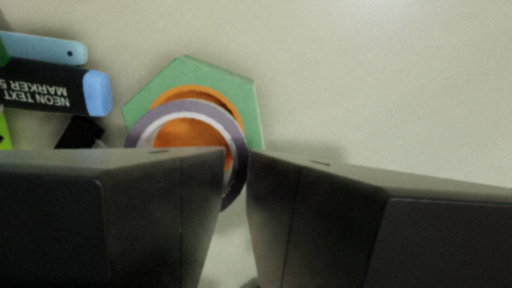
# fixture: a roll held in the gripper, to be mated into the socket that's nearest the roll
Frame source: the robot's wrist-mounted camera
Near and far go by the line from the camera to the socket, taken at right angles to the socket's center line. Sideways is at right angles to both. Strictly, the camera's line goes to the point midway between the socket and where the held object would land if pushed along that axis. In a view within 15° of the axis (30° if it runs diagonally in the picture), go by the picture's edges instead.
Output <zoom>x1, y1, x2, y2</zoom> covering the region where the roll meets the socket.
<zoom>140, 30, 360, 250</zoom>
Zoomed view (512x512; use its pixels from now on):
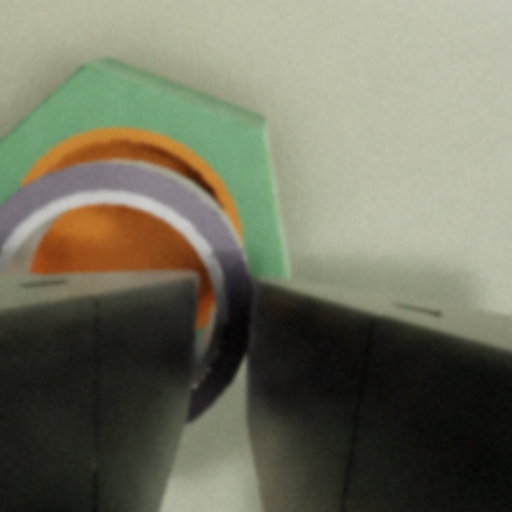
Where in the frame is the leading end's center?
(123, 286)
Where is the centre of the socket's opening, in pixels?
(126, 244)
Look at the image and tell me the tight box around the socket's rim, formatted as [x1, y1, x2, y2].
[22, 139, 231, 339]
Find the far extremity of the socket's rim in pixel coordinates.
(78, 324)
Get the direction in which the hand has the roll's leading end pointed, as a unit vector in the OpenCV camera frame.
[-0.07, -0.17, 0.98]
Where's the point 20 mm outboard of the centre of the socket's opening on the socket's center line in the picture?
(103, 280)
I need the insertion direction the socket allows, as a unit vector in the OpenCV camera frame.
[0.02, -0.34, 0.94]
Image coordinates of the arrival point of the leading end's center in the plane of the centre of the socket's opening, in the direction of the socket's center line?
(163, 215)
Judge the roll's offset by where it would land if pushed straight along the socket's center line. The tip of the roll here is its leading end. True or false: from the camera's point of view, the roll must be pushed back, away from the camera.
True
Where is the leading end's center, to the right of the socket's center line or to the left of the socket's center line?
Right
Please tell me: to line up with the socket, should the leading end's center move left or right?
Left
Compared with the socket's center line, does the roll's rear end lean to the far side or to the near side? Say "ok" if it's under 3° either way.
Near side
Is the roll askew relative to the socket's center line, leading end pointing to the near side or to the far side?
Far side
